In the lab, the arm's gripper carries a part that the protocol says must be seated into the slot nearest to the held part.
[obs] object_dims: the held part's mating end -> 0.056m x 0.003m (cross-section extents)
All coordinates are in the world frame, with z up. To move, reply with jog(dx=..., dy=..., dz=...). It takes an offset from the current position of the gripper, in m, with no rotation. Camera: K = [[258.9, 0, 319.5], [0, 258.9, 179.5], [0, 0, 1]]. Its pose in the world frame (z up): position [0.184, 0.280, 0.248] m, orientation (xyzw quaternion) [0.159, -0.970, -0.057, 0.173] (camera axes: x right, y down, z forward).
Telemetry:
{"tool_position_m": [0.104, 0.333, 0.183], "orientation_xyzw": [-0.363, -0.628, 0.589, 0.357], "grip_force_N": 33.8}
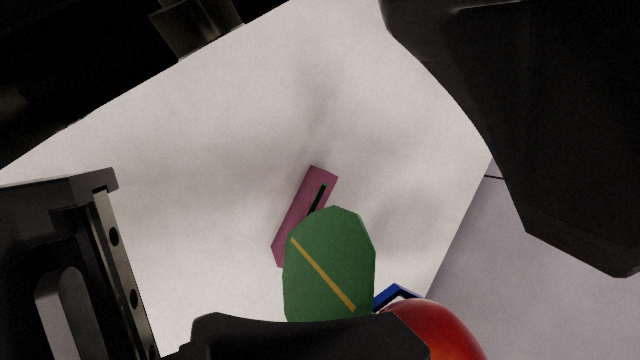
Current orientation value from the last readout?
[-0.363, -0.628, 0.589, 0.357]
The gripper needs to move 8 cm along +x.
jog(dx=0.080, dy=0.000, dz=0.000)
